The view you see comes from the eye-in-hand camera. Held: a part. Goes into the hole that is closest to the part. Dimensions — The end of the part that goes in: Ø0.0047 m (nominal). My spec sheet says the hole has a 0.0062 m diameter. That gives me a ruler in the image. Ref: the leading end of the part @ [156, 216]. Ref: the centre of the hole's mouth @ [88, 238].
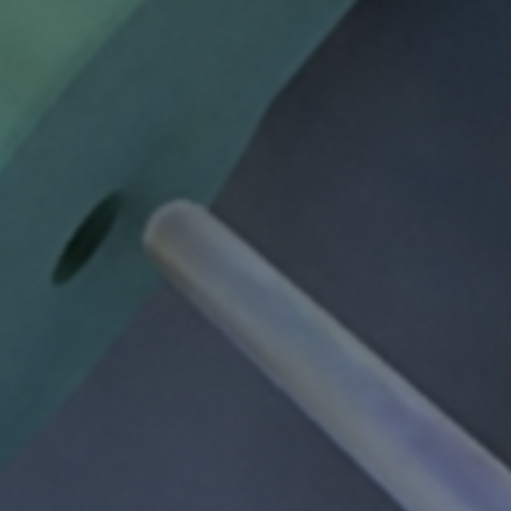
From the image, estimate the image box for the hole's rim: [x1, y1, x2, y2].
[51, 189, 124, 286]
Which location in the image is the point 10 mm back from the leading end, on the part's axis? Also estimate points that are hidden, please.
[289, 336]
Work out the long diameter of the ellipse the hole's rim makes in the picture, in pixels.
119
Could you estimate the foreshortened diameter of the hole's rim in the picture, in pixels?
28
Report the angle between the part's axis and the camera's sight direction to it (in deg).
69
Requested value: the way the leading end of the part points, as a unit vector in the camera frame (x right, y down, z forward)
[-0.69, -0.64, 0.35]
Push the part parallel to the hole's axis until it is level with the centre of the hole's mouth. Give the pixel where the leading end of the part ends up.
[131, 197]
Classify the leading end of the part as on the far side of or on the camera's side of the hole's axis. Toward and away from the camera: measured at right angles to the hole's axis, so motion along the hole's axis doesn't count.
far side
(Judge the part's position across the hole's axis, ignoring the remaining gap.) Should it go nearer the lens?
Yes
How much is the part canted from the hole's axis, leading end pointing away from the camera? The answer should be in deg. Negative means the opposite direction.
8
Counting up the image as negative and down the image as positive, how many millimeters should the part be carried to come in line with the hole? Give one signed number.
+3.1 mm
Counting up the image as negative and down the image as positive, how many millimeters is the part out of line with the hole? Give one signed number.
-3.1 mm
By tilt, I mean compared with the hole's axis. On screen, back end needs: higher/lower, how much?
Higher, 6°
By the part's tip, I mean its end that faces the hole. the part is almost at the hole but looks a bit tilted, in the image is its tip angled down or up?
its tip is angled up.
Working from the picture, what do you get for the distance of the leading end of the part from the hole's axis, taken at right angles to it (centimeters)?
0.40
